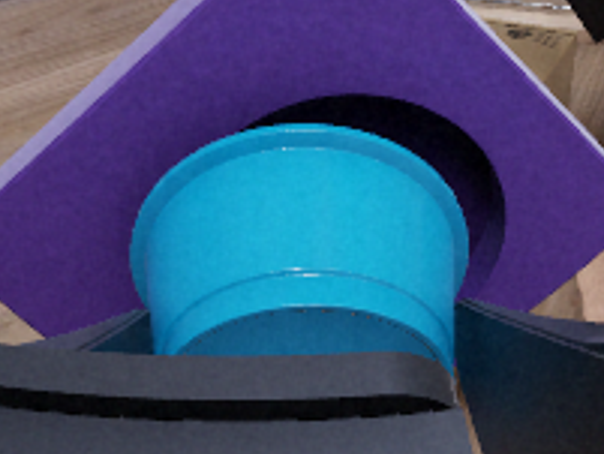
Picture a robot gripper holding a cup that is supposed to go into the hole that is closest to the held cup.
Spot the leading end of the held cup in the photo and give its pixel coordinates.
[299, 263]

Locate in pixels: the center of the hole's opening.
[347, 240]

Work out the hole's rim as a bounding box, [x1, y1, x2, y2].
[184, 94, 505, 358]

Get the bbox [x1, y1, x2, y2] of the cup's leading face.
[132, 123, 466, 371]

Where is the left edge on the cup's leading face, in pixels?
[134, 270]

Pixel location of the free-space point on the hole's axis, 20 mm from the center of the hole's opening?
[353, 289]

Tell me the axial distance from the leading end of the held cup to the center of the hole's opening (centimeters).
0.88 cm

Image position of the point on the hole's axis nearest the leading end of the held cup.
[349, 261]

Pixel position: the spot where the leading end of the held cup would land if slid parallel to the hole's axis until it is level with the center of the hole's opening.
[299, 242]

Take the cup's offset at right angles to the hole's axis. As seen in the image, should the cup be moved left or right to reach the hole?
Right

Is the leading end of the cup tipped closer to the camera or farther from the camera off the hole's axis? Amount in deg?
Closer, 5.9°

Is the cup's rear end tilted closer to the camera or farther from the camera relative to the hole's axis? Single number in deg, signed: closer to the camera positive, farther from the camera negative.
-5.9

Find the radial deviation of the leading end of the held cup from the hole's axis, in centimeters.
1.11 cm
